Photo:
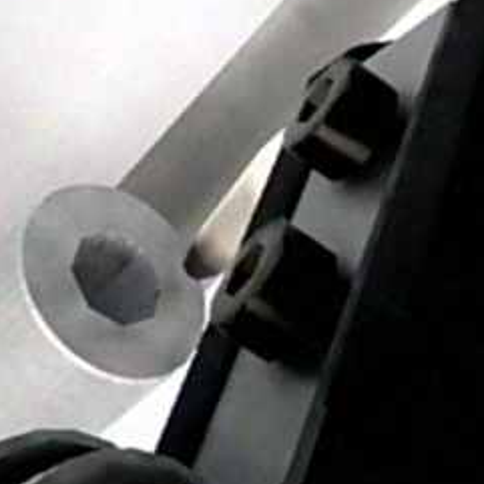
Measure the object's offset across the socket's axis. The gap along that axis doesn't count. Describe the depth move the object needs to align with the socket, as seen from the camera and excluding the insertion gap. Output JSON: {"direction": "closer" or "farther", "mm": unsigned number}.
{"direction": "closer", "mm": 6.9}
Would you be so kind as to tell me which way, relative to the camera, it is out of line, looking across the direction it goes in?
Away from the camera
